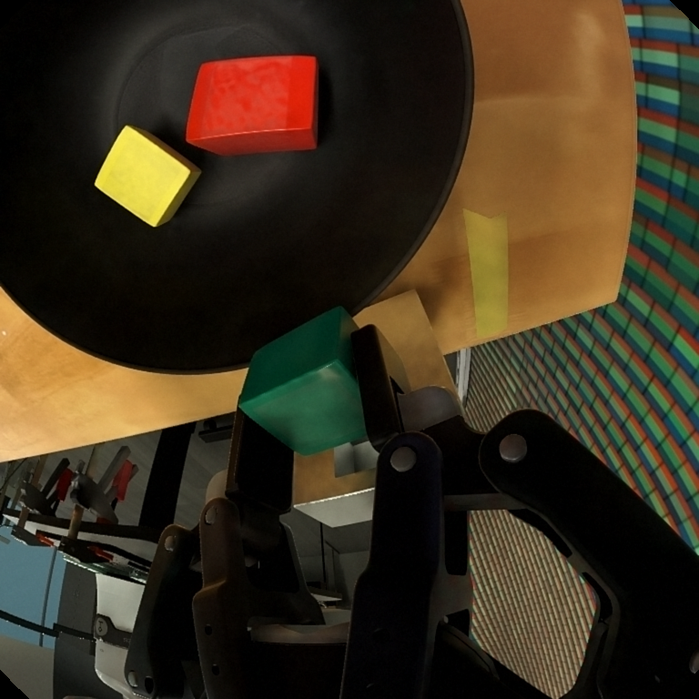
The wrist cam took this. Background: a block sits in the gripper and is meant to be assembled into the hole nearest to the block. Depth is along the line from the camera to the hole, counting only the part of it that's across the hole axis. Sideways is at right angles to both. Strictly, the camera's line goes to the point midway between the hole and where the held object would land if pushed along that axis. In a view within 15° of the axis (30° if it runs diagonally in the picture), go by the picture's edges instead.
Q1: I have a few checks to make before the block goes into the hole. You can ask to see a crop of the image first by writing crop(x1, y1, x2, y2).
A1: crop(300, 290, 530, 520)
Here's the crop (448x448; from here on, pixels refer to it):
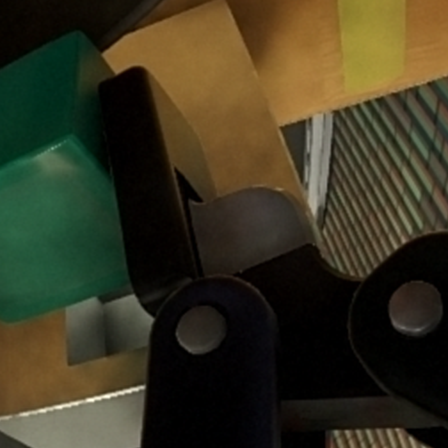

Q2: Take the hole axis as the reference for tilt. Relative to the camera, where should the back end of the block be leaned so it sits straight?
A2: Toward the camera

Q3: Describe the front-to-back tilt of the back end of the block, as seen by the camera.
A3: Leaning away from the camera

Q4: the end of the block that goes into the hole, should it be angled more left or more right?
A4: left

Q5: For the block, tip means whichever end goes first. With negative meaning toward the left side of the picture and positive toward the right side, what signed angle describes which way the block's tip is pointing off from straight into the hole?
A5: +4°

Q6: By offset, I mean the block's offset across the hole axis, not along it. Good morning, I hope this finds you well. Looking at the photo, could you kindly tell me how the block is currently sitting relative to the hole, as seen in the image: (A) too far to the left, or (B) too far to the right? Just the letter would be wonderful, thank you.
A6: A

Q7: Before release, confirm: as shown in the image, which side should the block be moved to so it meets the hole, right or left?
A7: Right

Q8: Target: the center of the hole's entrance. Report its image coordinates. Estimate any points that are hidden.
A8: (150, 286)

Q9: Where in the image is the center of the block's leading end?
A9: (95, 246)

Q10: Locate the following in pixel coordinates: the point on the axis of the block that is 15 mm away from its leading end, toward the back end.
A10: (48, 196)

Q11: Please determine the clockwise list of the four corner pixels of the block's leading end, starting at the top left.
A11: (15, 231), (178, 162), (197, 264), (10, 331)

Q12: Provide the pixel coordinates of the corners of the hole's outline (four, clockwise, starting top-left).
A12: (61, 261), (226, 206), (254, 313), (67, 366)

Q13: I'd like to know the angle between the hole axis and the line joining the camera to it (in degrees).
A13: 35

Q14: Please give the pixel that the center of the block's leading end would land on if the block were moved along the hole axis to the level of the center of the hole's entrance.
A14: (131, 290)

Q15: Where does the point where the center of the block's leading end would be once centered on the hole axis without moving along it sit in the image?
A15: (115, 240)
